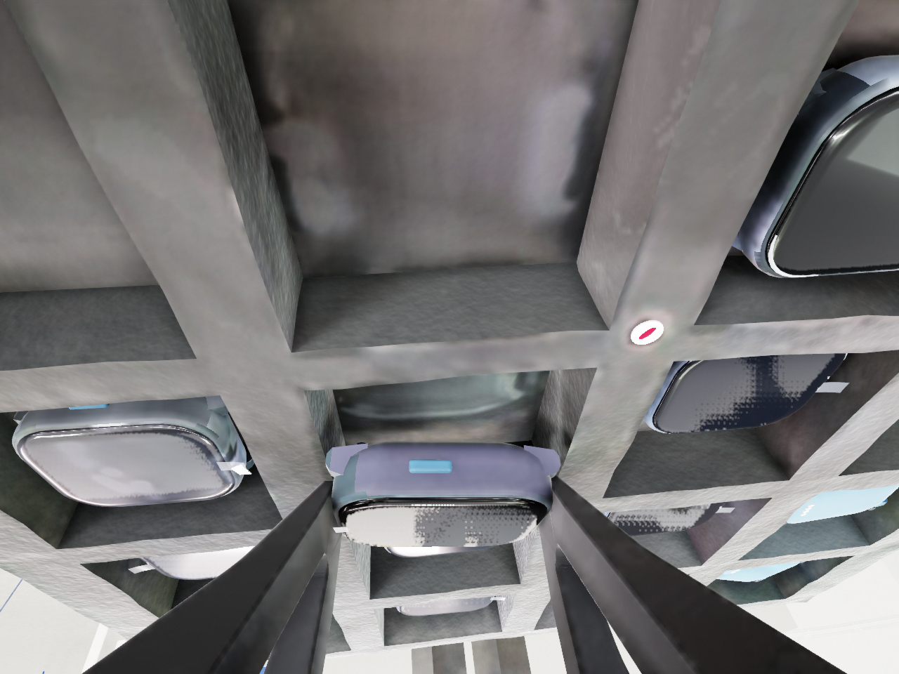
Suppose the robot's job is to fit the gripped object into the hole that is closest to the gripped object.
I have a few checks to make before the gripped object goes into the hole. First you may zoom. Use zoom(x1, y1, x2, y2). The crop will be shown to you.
zoom(150, 130, 680, 660)
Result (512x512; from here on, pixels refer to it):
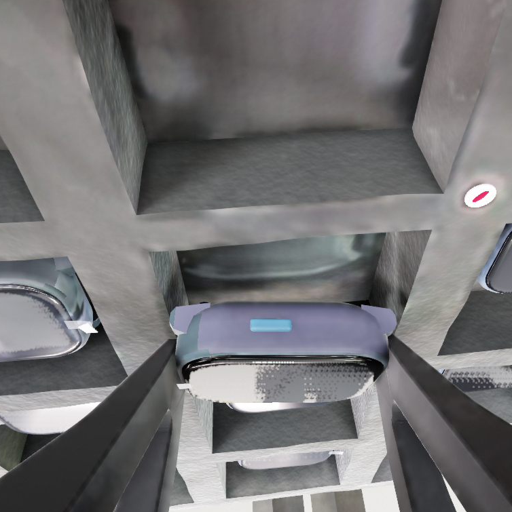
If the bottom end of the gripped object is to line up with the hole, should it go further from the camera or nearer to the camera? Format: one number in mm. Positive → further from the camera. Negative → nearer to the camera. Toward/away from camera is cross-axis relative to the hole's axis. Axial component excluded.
1.6
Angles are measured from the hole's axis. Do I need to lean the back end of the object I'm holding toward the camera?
Yes.
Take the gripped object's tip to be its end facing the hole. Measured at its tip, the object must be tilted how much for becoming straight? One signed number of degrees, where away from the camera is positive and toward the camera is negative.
+8°
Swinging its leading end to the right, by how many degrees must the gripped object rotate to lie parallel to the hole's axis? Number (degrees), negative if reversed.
-5
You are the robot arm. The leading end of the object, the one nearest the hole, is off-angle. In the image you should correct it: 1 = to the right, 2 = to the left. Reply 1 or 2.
2
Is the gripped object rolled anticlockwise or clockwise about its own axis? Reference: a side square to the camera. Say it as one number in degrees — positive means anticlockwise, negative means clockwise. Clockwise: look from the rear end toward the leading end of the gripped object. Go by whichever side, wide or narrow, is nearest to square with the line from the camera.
-5
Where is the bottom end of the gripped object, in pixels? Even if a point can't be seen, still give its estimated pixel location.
(280, 323)
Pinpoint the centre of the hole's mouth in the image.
(290, 315)
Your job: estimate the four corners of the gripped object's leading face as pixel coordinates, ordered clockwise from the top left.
(193, 293), (375, 296), (347, 346), (202, 345)
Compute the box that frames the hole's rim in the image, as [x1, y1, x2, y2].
[146, 227, 434, 378]
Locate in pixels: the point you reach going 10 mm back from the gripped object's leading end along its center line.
(281, 365)
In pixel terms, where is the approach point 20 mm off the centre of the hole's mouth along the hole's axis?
(300, 396)
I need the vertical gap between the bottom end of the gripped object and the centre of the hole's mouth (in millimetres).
2.7 mm
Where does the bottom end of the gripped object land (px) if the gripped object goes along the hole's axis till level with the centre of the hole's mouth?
(279, 313)
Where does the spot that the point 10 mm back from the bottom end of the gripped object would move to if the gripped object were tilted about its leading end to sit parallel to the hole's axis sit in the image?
(284, 363)
